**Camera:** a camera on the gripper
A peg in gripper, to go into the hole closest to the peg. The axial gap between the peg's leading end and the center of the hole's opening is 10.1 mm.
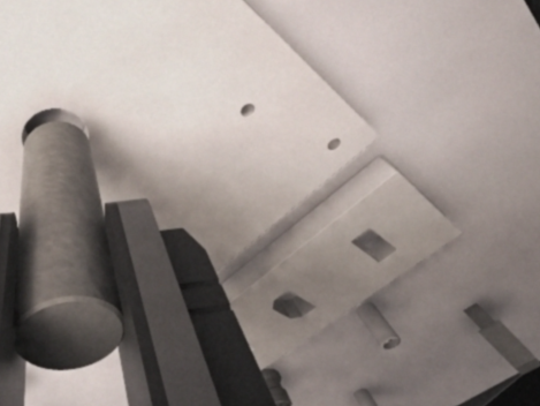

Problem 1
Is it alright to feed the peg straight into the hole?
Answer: No. Shift the peg 0.29 cm further from the camera. Then slide it straight in.
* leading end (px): (57, 149)
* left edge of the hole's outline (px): (22, 139)
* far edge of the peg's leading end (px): (58, 177)
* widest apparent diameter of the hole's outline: 66 px
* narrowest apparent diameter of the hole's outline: 56 px
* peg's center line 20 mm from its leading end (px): (60, 203)
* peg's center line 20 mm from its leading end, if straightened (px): (59, 205)
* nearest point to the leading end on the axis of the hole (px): (56, 160)
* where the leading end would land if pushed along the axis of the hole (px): (56, 128)
